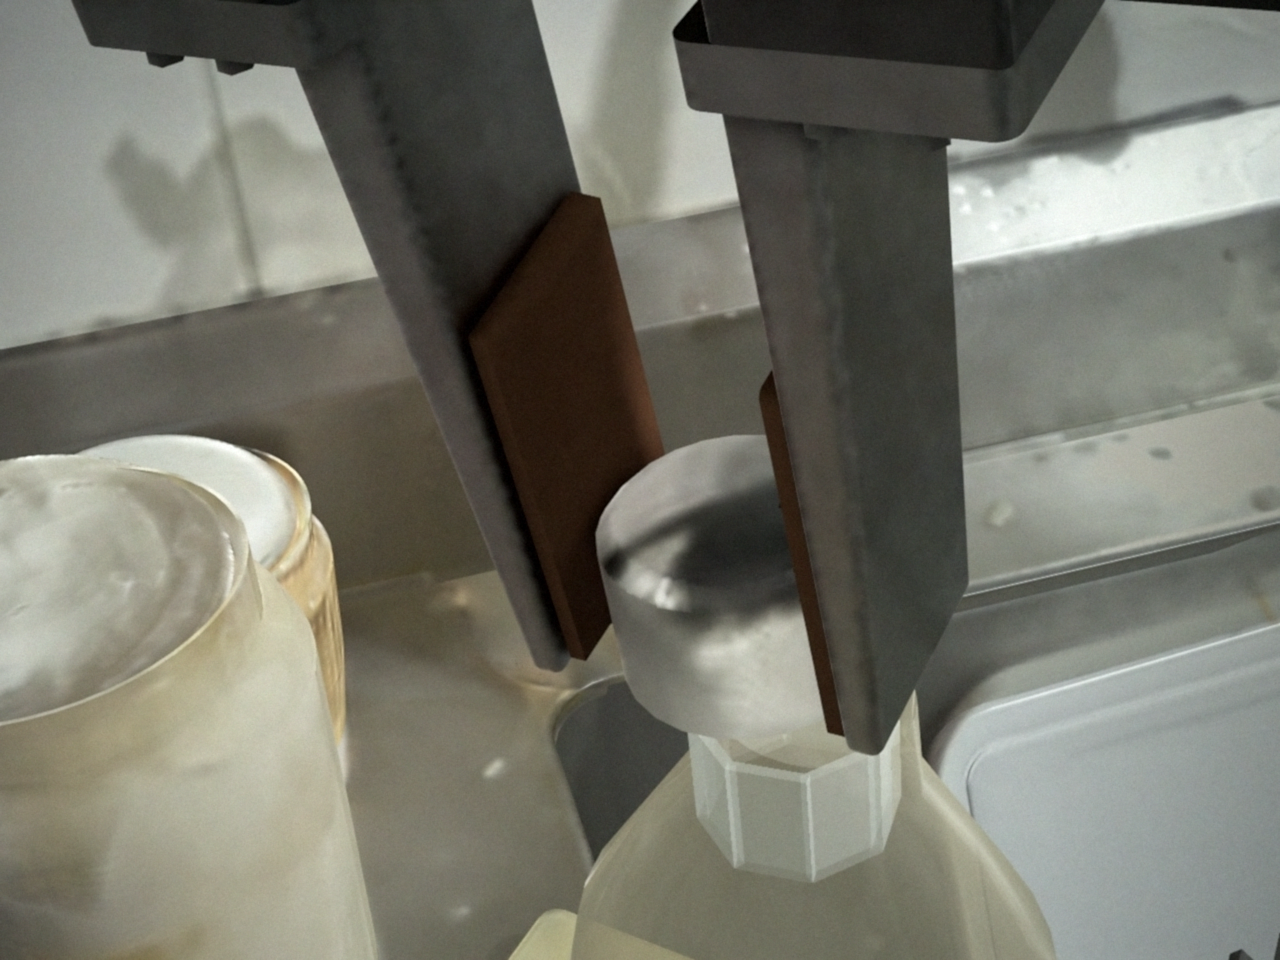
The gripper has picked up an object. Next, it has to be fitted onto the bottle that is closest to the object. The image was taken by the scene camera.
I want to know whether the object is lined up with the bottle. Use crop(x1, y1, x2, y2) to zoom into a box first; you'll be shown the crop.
crop(360, 390, 930, 960)
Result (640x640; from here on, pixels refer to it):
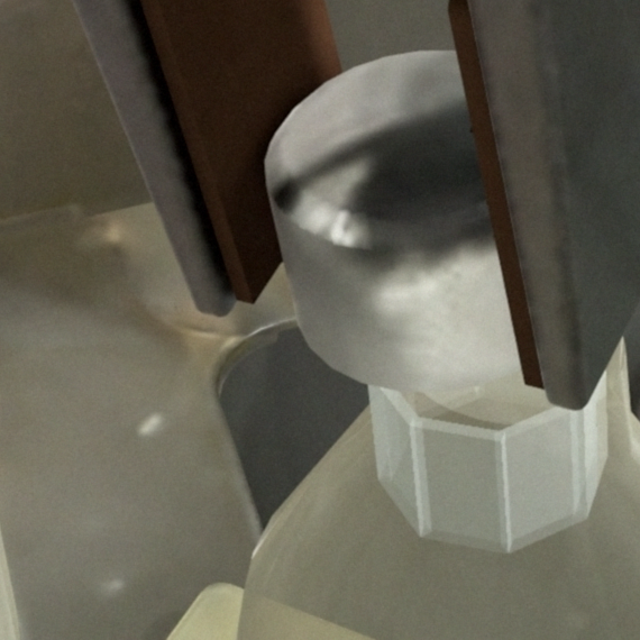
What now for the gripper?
Tilt the object's top 4 degrees right, pivoting on its leading end. Shift the object 4 mm right. Then slide it straight on.
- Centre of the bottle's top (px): [486, 356]
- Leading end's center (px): [441, 286]
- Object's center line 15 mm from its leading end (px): [422, 171]
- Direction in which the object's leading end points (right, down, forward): [0.16, 0.79, 0.59]
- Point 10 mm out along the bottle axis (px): [482, 283]
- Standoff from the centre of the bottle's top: 10 mm
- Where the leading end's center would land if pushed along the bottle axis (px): [446, 360]
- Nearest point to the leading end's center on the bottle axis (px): [482, 282]
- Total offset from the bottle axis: 4 mm
